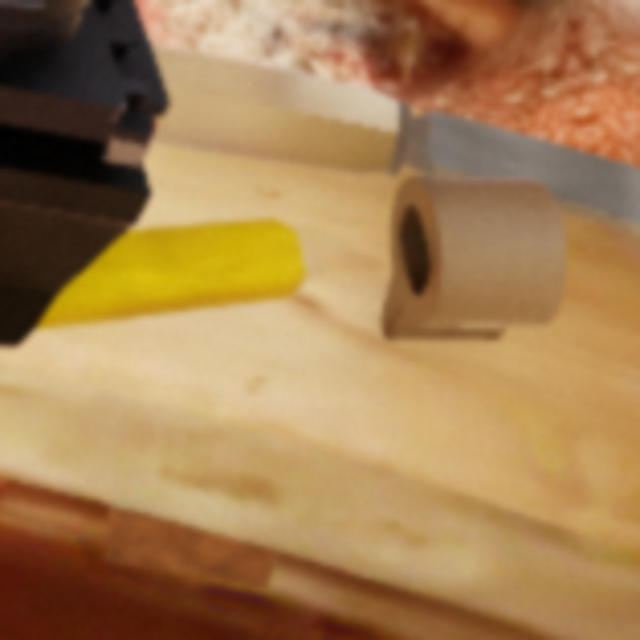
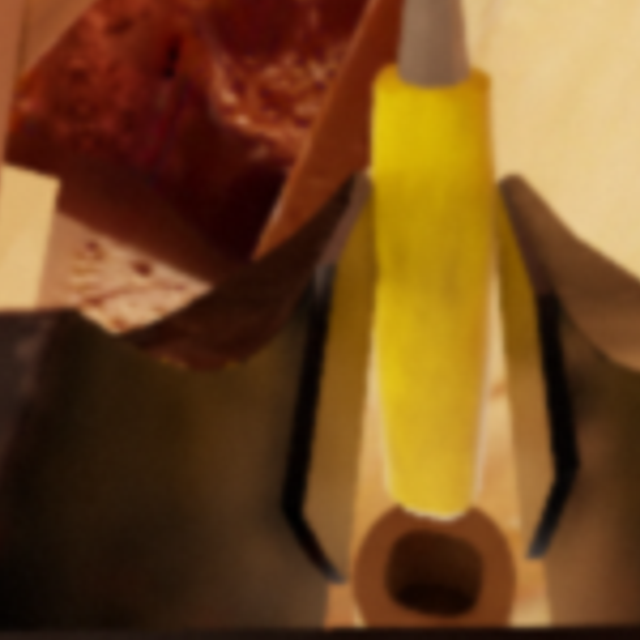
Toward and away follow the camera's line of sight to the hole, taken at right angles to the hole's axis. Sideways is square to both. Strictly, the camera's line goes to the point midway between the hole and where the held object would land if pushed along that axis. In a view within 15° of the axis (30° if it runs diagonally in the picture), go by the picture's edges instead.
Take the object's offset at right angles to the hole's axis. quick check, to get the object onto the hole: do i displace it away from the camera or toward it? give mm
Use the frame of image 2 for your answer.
toward the camera, 2.4 mm

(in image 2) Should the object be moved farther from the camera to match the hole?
No

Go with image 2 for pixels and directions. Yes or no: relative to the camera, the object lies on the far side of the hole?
Yes

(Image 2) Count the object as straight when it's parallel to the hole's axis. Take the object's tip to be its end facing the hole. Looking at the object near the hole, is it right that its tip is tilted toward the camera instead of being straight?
Yes

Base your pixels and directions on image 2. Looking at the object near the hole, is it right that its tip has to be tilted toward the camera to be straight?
No
